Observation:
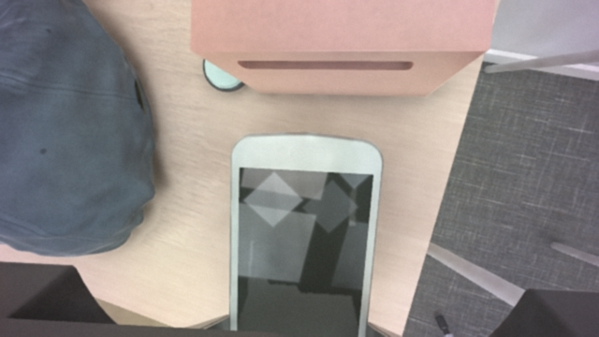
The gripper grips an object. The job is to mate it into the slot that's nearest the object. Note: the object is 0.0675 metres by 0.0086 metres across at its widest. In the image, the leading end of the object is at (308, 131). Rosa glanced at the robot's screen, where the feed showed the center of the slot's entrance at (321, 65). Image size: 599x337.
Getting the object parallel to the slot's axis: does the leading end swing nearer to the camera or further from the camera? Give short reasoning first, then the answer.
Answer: If it were straight, the object would be seen about 87° from end-on
It's seen about 93° from end-on
Its tail end leans 93 - 87 = 6° further from the camera, so its leading end points nearer to the camera
Answer: further

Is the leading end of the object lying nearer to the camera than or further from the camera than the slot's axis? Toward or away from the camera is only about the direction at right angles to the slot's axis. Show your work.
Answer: Leading end at (308, 131), slot at (321, 65)
Gap along the axis ≈ 26.9 mm
Pushed straight in, it lands at (312, 69)
Its miss has a component of 4.0 px further from the camera
Scale that way ≈ 0.66 px/mm
Offset = 4.0 / 0.66 = 6.1 mm
Answer: further

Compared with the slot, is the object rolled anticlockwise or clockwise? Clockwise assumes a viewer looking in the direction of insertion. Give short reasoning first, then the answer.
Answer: Across its leading end, its midline runs from (260, 129) to (356, 134)
Matched to the slot, that would run from (262, 129) to (356, 134)
So it's rolled about 9° clockwise
Answer: clockwise

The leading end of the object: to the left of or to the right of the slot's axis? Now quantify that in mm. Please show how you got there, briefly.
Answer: Leading end at (308, 131), slot at (321, 65)
Gap along the axis ≈ 26.9 mm
Pushed straight in, it lands at (312, 69)
Its miss has a component of 9.3 px to the left
Scale that way ≈ 2.38 px/mm
Offset = 9.3 / 2.38 = 3.9 mm
Answer: left, 3.9 mm

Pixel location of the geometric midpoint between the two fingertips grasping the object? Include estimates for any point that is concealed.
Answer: (295, 325)

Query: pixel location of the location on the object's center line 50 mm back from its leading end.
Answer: (302, 239)

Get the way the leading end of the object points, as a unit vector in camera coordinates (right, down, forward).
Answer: [0.05, -0.98, -0.17]

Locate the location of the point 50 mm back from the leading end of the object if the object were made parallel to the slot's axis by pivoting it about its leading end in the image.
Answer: (301, 243)
